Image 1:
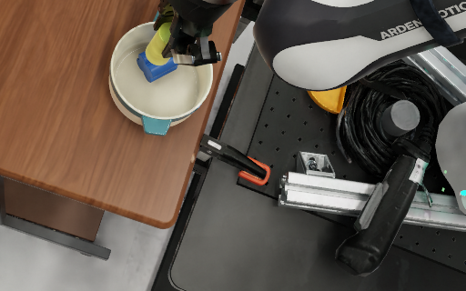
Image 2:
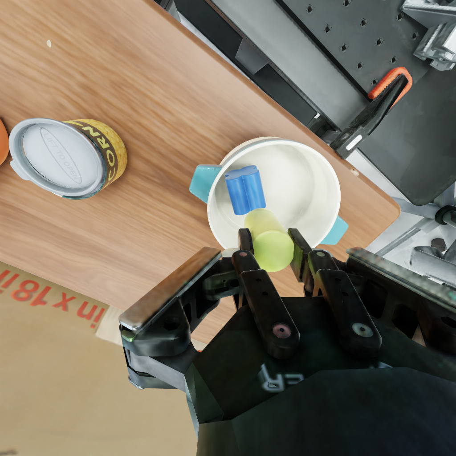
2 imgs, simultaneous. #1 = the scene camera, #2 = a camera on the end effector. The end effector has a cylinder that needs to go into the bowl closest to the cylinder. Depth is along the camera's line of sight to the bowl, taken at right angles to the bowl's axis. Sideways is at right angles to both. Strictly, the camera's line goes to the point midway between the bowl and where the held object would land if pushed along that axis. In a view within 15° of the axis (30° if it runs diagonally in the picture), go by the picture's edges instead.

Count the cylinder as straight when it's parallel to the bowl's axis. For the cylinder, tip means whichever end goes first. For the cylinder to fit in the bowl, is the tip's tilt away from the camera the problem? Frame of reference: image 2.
Yes
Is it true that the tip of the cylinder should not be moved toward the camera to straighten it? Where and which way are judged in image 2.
No
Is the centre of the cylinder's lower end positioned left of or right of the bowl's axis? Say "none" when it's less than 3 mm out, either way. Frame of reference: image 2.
Left
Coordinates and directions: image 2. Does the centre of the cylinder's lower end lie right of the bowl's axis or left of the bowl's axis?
Left
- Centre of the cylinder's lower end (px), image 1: (157, 54)
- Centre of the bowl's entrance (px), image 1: (162, 69)
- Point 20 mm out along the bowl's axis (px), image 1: (165, 63)
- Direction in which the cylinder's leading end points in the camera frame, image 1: [-0.37, 0.30, 0.88]
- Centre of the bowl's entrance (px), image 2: (273, 211)
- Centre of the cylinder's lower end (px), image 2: (260, 224)
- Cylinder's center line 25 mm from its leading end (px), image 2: (264, 234)
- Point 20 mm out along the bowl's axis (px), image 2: (278, 220)
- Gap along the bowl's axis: 16.8 mm
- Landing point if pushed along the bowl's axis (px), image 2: (257, 216)
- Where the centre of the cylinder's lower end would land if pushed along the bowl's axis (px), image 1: (155, 58)
